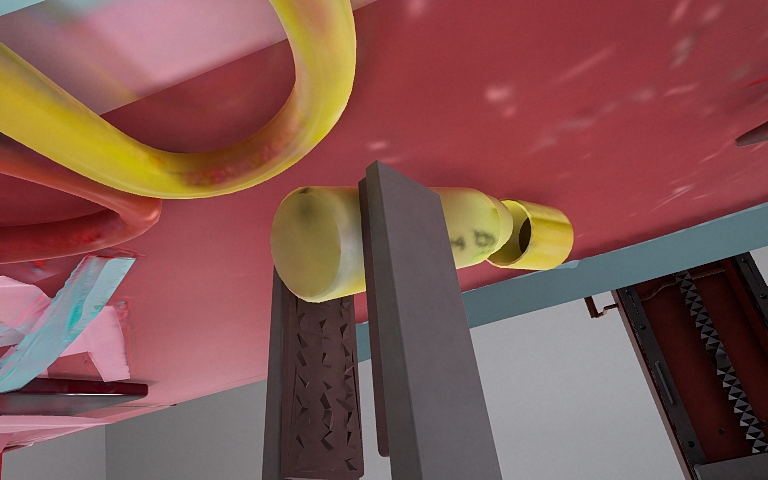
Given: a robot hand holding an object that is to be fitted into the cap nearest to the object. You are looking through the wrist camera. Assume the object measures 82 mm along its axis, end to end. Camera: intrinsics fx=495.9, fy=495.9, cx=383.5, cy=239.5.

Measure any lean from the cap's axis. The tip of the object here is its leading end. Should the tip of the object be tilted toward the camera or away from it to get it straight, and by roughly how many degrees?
Toward the camera, 12°
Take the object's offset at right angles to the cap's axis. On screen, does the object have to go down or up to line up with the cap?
Down
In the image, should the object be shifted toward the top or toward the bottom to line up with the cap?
Toward the bottom
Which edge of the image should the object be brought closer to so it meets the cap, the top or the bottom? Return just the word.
bottom
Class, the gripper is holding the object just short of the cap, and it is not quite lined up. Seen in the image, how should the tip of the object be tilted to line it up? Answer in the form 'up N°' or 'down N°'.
down 7°
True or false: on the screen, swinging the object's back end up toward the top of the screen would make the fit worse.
False
